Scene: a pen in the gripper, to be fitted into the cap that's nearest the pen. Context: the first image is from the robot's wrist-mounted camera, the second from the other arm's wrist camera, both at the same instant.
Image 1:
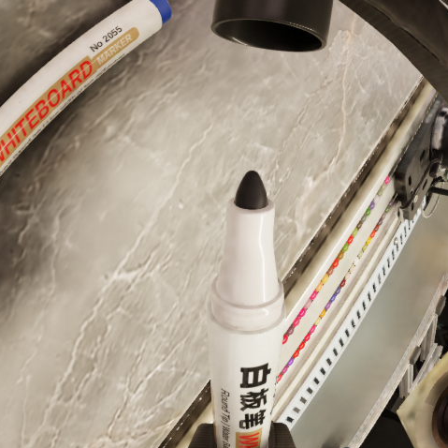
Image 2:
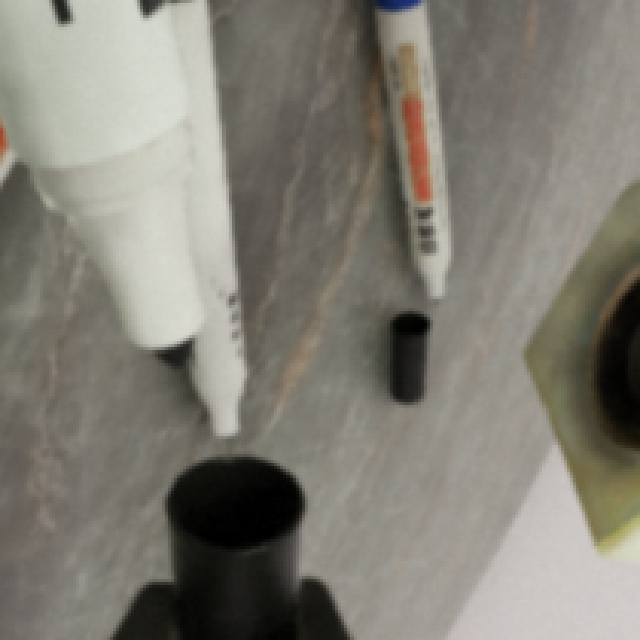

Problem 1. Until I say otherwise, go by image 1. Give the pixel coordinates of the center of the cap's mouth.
(268, 37)

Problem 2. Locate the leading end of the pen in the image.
(252, 170)

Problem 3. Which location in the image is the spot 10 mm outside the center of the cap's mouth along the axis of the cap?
(256, 114)

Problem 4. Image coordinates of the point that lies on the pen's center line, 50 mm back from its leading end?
(242, 397)

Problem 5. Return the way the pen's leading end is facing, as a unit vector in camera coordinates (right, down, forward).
[0.04, -0.83, -0.55]

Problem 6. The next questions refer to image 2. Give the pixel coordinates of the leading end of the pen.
(180, 365)

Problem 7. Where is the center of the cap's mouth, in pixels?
(235, 500)

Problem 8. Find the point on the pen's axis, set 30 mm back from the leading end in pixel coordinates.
(77, 42)

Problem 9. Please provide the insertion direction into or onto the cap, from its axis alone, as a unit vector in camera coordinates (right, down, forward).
[0.03, 0.91, 0.41]

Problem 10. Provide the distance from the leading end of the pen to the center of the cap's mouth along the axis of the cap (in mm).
17.4 mm

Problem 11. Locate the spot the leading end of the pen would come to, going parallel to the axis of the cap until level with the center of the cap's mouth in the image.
(189, 506)

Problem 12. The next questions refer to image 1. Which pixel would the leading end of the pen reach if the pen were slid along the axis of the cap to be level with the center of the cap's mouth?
(271, 46)

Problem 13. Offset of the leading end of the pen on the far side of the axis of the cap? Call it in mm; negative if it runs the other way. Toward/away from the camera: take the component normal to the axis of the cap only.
4.6

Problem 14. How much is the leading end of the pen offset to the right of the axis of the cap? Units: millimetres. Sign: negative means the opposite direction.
0.6

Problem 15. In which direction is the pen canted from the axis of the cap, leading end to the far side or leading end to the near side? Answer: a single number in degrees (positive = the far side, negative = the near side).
-11

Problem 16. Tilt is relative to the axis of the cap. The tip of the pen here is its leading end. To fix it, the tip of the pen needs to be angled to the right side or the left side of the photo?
It needs to be angled to the right side.

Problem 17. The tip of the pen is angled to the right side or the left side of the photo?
It is angled to the left side.

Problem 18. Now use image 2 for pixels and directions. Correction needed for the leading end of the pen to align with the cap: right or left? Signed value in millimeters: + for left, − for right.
-4.6

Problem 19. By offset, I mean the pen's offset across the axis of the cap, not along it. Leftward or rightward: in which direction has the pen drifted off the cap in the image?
Leftward
